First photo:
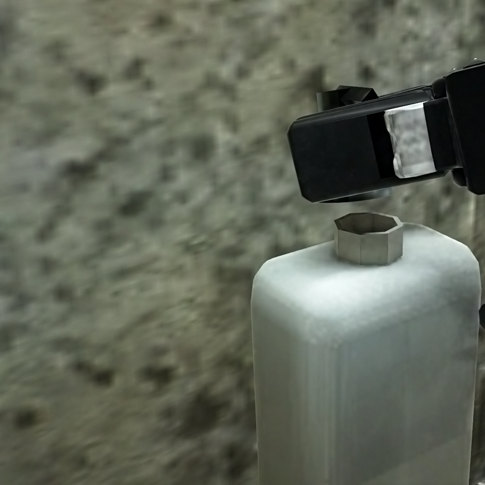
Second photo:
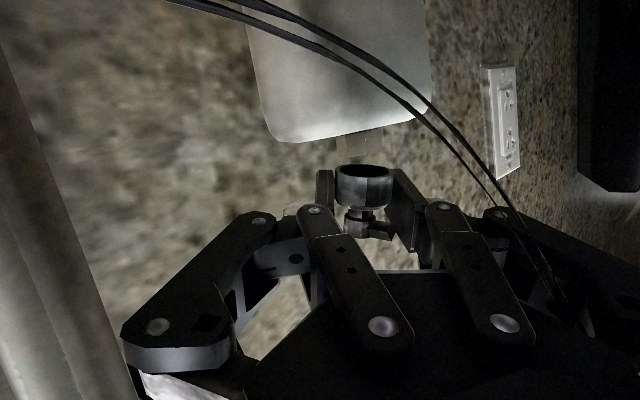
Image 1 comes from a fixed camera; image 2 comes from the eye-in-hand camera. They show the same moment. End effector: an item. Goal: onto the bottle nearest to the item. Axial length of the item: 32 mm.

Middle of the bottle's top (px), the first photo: [368, 223]
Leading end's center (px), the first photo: [351, 197]
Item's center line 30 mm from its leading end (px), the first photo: [339, 91]
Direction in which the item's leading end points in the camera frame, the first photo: [0.14, 0.98, 0.13]
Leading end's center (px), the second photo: [364, 169]
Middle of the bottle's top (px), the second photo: [361, 153]
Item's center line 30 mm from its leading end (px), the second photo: [358, 231]
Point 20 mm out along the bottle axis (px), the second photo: [368, 199]
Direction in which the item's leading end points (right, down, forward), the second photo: [0.04, -0.93, -0.36]
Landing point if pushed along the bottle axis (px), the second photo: [361, 151]
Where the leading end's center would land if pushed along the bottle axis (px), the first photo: [351, 223]
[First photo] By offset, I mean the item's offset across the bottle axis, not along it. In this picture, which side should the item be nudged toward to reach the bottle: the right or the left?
It should be nudged toward the right.
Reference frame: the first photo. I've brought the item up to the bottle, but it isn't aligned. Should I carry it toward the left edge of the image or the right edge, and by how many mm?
The right edge, 5 mm
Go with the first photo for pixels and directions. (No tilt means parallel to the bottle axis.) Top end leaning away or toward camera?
away
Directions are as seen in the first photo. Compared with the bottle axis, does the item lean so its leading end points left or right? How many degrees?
Right, 7°
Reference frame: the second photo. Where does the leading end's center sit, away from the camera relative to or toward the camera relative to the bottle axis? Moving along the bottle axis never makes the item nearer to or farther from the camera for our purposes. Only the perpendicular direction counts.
Away
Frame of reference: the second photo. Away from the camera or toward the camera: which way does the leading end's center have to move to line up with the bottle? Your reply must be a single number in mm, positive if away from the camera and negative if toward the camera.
-5
